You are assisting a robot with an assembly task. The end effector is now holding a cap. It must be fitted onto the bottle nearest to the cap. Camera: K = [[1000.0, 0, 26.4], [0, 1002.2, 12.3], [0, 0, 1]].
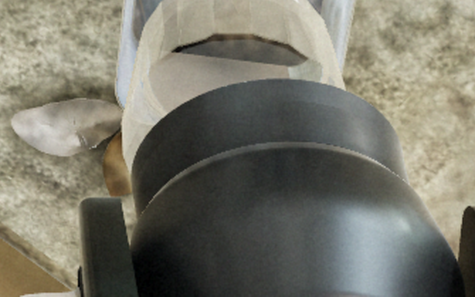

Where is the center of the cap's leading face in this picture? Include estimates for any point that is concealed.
x=264, y=174
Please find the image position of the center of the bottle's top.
x=235, y=144
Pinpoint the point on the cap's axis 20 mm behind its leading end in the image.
x=281, y=267
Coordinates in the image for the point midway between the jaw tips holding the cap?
x=281, y=247
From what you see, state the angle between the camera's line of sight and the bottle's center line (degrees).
27 deg
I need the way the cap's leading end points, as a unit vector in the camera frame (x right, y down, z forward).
[0.05, -0.63, 0.77]
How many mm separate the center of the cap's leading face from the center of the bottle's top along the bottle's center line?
11.7 mm
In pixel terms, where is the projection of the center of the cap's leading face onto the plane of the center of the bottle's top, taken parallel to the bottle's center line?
x=261, y=145
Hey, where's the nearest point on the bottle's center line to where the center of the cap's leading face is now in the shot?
x=236, y=173
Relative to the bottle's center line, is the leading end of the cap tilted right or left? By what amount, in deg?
Left, 5 deg
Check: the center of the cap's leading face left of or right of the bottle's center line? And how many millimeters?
Right, 4.9 mm
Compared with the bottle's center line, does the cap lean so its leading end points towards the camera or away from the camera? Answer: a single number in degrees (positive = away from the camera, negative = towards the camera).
-20
